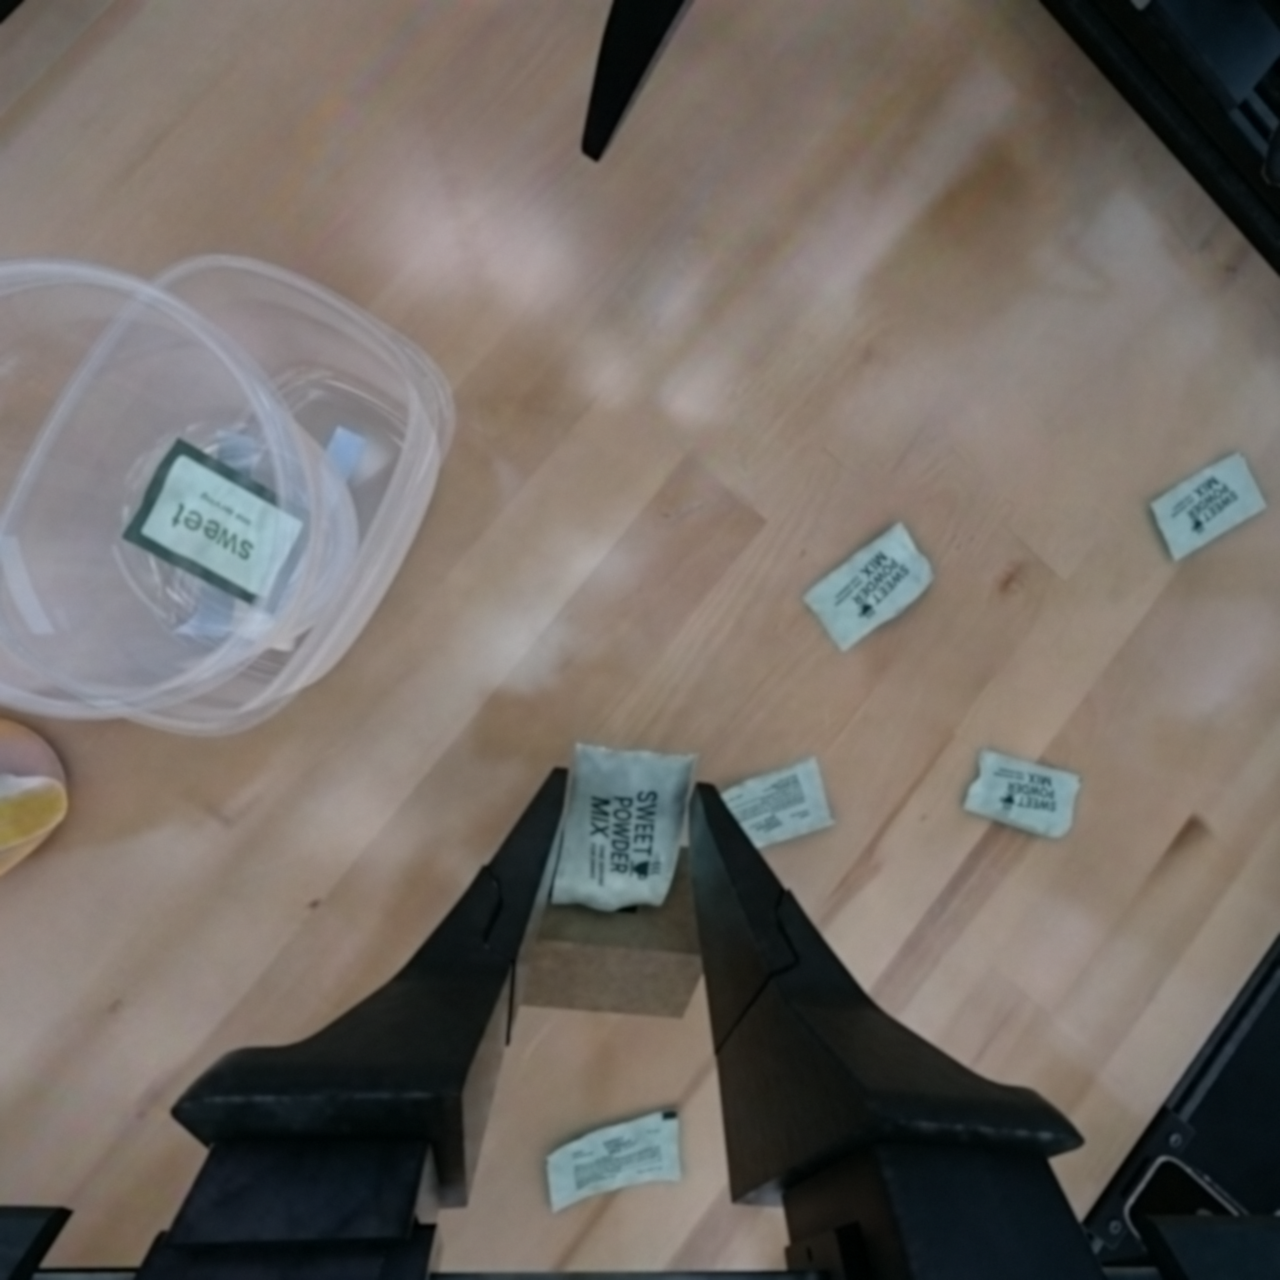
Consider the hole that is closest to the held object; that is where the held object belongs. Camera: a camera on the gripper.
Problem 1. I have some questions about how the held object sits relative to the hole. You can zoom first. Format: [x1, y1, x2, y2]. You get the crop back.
[430, 720, 730, 1020]
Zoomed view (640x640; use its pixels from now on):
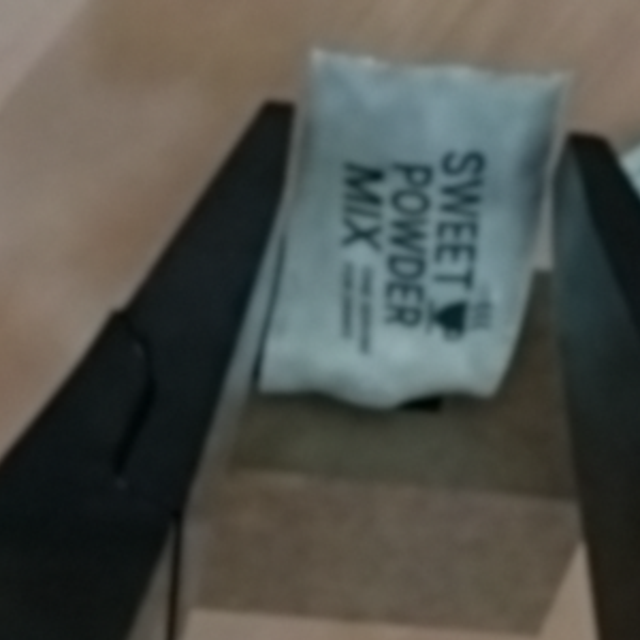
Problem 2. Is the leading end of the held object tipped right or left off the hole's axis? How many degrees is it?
right, 2°
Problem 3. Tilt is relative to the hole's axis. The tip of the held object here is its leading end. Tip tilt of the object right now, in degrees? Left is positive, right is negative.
-2°
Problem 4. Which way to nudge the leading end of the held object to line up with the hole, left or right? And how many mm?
left, 6.2 mm
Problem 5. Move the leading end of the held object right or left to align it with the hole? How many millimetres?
left, 6.2 mm
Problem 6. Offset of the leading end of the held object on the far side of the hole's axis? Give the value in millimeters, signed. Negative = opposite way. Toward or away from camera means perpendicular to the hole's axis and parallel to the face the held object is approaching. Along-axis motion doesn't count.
-2.0
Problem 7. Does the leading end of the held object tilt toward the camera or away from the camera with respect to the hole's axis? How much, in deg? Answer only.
toward, 1°
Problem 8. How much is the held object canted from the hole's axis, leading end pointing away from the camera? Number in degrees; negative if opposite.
-1
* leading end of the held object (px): (376, 397)
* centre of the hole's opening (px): (336, 379)
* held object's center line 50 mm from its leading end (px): (434, 127)
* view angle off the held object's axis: 35°
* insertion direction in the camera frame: [-0.20, 0.88, 0.43]
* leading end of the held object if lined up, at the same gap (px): (337, 373)
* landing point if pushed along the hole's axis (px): (374, 403)
